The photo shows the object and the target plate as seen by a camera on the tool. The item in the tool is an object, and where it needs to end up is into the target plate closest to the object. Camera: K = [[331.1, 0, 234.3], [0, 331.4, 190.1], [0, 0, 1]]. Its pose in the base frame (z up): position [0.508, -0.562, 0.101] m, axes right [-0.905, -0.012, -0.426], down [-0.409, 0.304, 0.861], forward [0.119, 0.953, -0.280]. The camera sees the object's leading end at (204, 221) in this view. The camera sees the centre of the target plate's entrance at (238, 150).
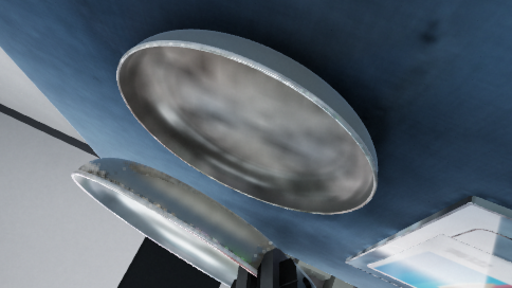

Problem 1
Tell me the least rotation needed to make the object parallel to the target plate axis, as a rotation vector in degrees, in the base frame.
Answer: [-3, -5, 0]
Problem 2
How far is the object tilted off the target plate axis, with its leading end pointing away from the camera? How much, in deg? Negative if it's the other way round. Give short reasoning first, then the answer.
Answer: If it were straight, the object would be seen about 81° from end-on
It's seen about 79° from end-on
Its rear end leans 81 - 79 = 2° nearer to the camera, so its leading end points further from the camera
Answer: 2
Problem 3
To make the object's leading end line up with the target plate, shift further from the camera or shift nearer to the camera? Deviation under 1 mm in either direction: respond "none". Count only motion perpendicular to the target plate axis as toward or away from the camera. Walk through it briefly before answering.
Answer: Leading end at (204, 221), target plate at (238, 150)
Gap along the axis ≈ 36.8 mm
Pushed straight in, it lands at (232, 165)
Its miss has a component of 16.1 px further from the camera
Scale that way ≈ 0.67 px/mm
Offset = 16.1 / 0.67 = 24.0 mm
Answer: Nearer
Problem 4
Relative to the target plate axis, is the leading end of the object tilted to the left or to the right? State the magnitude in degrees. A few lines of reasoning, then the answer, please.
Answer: Leading end at (204, 221)
10 mm back along its center line: (194, 237)
If it were straight, that would be at (195, 238)
The difference has a component of 1.6 px to the left
At about 1.85 px/mm, that's 1.6 / 1.85 = 0.9 mm
Its rear end leans asin(0.9 / 10) = 5° that way, so its leading end points to the right
Answer: Right, 5°
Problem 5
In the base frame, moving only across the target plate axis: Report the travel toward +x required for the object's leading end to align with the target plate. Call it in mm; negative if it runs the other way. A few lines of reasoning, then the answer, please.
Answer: Move to the right ≈ -1.1 mm, along [-0.99, 0.17, 0.00]
Move further from the camera ≈ -24.2 mm, along [0.17, 0.99, 0.00]
x: -1.1 × -0.99 + -24.2 × 0.17 = -3.0 mm
Answer: -3.0
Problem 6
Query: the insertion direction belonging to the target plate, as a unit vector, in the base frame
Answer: [0.00, 0.00, -1.00]
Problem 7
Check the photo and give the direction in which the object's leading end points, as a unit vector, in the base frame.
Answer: [-0.08, 0.05, -1.00]
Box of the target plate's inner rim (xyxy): [120, 46, 372, 212]
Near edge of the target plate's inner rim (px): (275, 77)
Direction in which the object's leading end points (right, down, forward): [0.50, -0.81, 0.31]
